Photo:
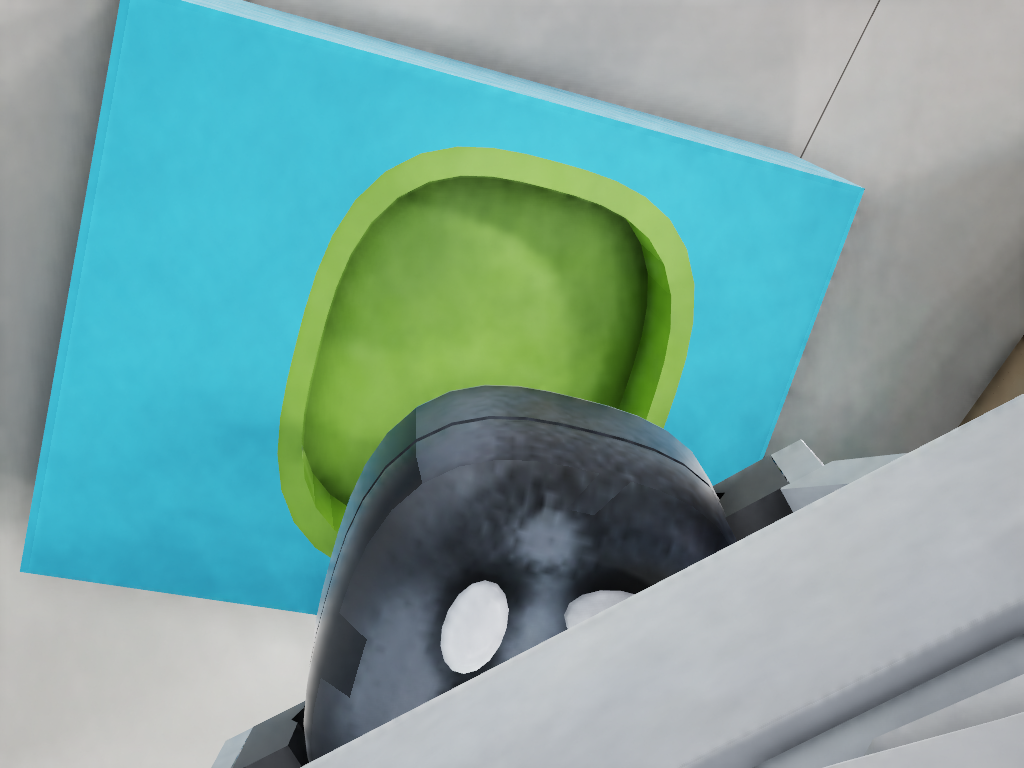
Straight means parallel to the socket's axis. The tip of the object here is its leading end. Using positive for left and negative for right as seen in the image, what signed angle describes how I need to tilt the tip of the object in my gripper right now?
6°
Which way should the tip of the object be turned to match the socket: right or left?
Left
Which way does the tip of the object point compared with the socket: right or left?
Right
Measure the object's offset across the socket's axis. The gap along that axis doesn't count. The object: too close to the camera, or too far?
Too far
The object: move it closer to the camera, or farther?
Closer
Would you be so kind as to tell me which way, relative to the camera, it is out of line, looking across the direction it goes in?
Away from the camera
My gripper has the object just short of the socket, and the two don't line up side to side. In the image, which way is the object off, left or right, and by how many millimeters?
Left, 8.6 mm
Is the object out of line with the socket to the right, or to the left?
left
